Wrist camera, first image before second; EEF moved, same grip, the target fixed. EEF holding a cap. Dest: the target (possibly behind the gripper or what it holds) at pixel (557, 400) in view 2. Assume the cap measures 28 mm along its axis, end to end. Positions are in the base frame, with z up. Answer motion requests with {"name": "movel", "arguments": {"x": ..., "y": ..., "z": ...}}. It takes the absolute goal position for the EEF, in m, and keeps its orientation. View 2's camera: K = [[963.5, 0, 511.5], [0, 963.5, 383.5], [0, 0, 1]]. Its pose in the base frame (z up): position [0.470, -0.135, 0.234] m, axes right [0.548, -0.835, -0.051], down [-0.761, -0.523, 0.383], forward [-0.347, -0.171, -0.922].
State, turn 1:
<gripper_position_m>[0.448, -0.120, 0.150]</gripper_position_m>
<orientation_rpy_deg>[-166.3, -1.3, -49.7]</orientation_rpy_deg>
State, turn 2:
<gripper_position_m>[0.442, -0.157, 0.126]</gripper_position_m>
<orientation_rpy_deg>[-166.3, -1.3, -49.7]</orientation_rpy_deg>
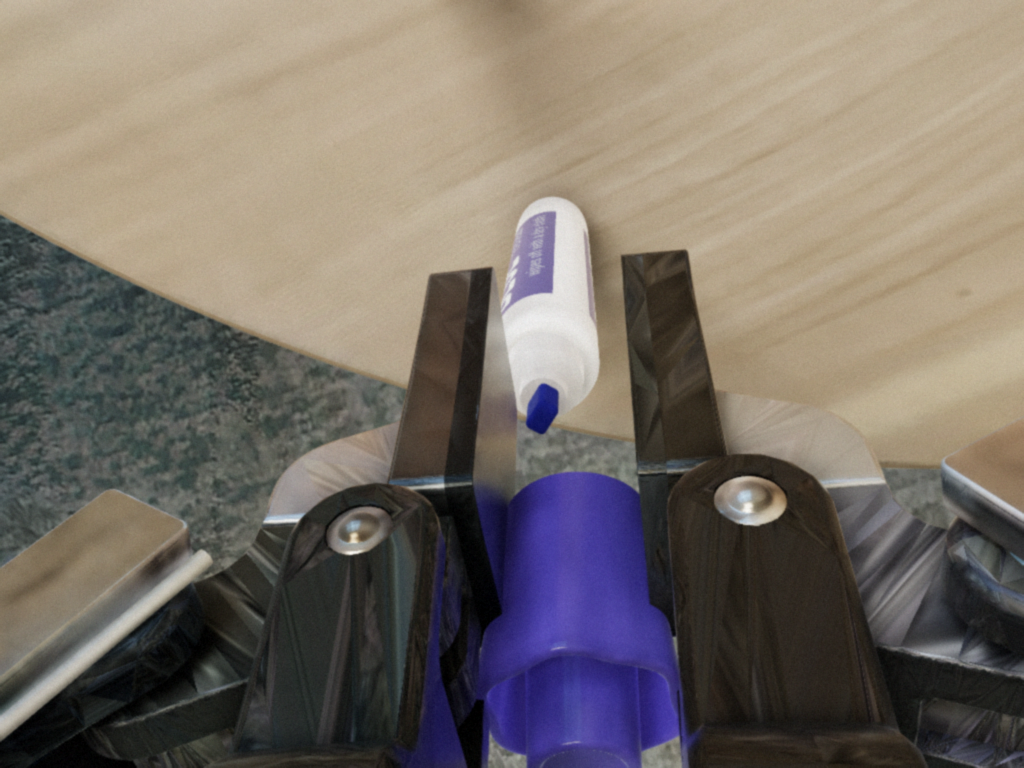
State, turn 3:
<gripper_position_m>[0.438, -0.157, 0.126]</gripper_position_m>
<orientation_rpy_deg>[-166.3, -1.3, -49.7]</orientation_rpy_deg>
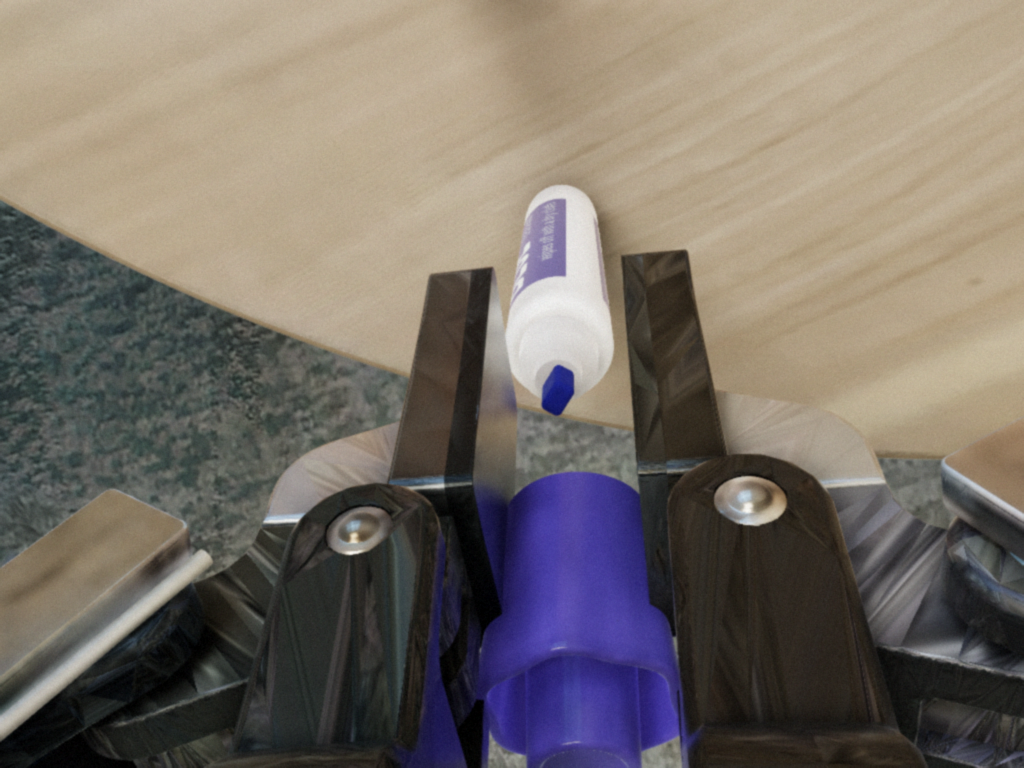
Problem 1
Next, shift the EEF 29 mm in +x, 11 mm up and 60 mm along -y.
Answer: {"name": "movel", "arguments": {"x": 0.467, "y": -0.217, "z": 0.137}}
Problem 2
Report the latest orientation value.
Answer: [-166.3, -1.3, -49.7]
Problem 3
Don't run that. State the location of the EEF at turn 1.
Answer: [0.448, -0.120, 0.150]
